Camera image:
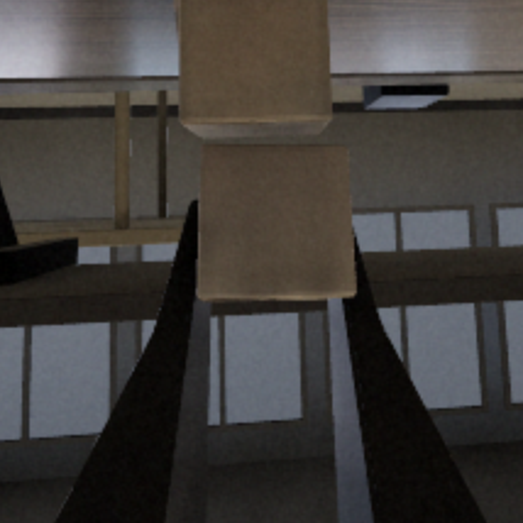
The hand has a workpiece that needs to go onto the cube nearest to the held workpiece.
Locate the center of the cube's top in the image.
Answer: (258, 131)
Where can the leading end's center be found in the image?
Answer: (269, 161)
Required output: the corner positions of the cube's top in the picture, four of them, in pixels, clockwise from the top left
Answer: (178, 124), (335, 120), (320, 136), (197, 140)
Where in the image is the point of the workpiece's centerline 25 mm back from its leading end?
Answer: (270, 279)
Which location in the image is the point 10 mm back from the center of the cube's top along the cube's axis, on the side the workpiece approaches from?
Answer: (259, 178)
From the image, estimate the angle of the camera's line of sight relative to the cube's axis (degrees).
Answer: 84°
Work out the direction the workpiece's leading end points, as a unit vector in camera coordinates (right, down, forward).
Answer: [-0.02, -0.95, 0.31]
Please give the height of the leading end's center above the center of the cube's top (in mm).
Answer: 6.4 mm
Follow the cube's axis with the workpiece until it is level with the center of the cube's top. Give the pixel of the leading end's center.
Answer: (268, 133)
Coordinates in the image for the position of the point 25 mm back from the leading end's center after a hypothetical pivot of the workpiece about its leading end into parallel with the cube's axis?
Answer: (272, 278)
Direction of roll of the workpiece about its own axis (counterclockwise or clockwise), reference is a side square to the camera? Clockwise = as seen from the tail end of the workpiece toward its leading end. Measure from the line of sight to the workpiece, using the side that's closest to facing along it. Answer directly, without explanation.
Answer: clockwise
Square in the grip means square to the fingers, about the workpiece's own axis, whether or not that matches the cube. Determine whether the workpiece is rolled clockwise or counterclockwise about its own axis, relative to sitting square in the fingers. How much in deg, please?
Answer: clockwise, 6°
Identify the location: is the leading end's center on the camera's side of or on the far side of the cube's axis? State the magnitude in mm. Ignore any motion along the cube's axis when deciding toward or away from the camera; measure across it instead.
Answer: Can't tell exactly from this view: somewhere between 4.0 mm to the camera's side and 15.0 mm to the far side. A closer look or another angle would help.
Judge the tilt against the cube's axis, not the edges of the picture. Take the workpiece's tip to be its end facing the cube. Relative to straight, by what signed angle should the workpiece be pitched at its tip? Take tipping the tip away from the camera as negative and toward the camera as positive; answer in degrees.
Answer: +11°
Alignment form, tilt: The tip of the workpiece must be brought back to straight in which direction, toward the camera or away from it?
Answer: The tip must be brought back 11° toward the camera.
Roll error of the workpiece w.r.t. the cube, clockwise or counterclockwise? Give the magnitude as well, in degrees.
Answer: clockwise, 5°
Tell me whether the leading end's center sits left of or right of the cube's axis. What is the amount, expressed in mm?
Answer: right, 2.2 mm
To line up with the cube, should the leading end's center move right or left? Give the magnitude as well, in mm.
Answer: left, 2.2 mm
